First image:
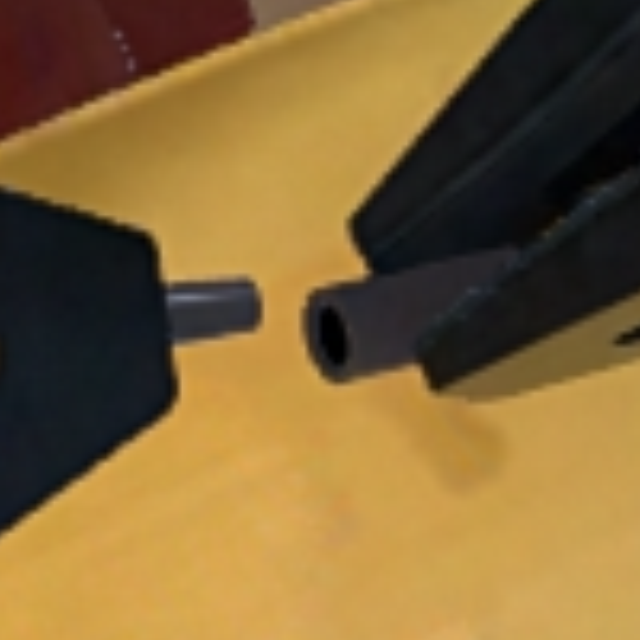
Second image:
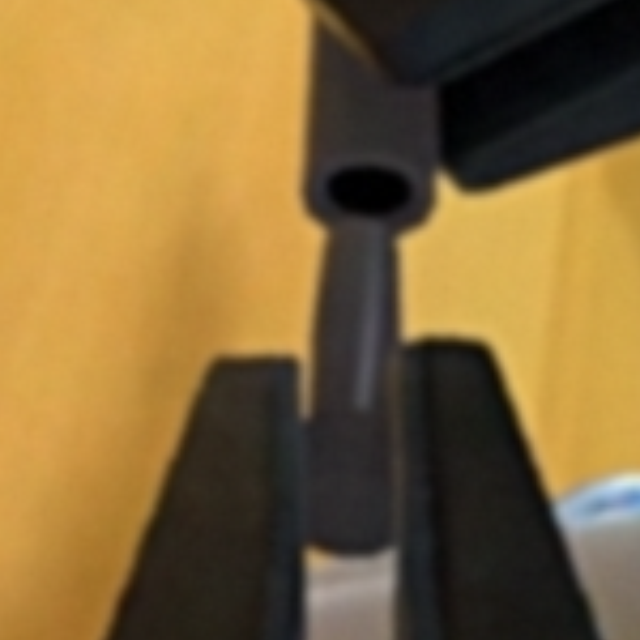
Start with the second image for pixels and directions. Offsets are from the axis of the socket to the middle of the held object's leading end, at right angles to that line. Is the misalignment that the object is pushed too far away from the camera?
No
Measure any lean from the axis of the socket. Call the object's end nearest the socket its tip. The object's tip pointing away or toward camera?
away
